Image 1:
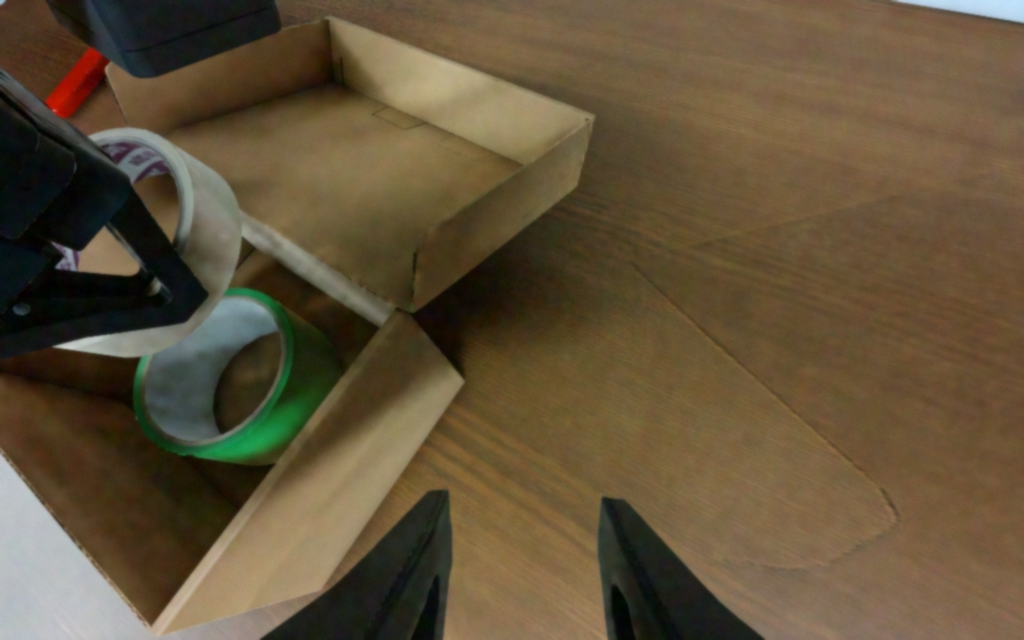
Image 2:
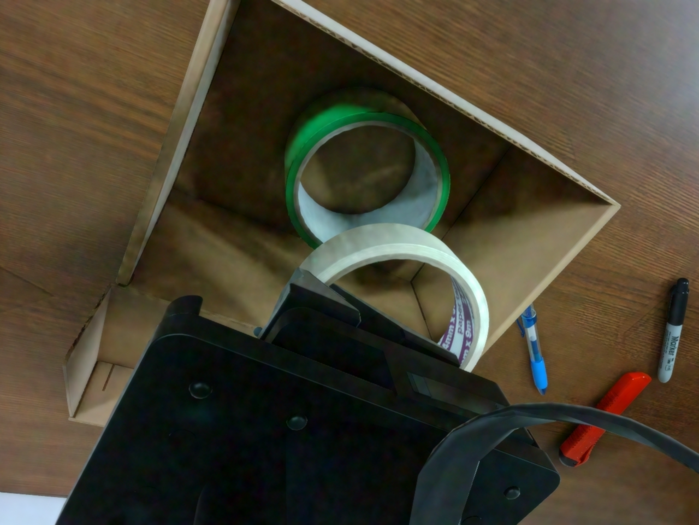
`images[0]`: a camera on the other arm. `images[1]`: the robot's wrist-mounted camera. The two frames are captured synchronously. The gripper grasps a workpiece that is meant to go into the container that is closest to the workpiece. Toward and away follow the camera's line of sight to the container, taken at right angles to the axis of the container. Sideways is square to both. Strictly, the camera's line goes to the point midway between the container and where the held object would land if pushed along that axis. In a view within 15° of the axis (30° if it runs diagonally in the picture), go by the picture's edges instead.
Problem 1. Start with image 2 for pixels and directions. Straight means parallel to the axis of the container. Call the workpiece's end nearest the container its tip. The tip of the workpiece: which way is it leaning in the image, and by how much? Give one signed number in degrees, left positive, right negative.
4°

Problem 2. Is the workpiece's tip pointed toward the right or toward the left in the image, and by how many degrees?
Toward the left, 4°

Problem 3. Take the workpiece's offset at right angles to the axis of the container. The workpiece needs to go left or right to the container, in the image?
Right

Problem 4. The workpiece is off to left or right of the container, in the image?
Left

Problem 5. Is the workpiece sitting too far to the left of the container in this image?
Yes

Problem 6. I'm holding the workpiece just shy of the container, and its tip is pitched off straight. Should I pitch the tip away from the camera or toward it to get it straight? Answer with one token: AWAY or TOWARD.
TOWARD

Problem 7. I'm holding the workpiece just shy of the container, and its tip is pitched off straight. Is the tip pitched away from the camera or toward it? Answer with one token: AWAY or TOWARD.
AWAY

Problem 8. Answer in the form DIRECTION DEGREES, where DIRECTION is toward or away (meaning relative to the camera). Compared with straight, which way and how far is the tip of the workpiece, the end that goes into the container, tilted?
away 9

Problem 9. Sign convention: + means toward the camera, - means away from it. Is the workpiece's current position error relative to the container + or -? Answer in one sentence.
The error is -.
